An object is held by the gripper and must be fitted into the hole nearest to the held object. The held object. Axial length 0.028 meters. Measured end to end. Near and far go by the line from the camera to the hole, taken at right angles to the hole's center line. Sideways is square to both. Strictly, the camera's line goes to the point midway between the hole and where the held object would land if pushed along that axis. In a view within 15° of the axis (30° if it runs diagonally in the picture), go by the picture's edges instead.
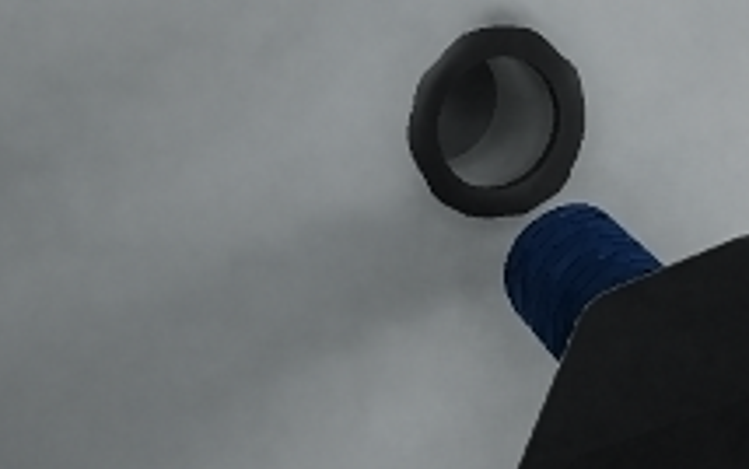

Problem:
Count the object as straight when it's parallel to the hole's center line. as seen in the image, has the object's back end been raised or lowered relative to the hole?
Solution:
it's been lowered.
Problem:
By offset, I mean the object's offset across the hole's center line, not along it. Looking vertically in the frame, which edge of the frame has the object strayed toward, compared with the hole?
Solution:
The bottom edge
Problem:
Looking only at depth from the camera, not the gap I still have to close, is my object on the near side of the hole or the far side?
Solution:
It's on the far side.
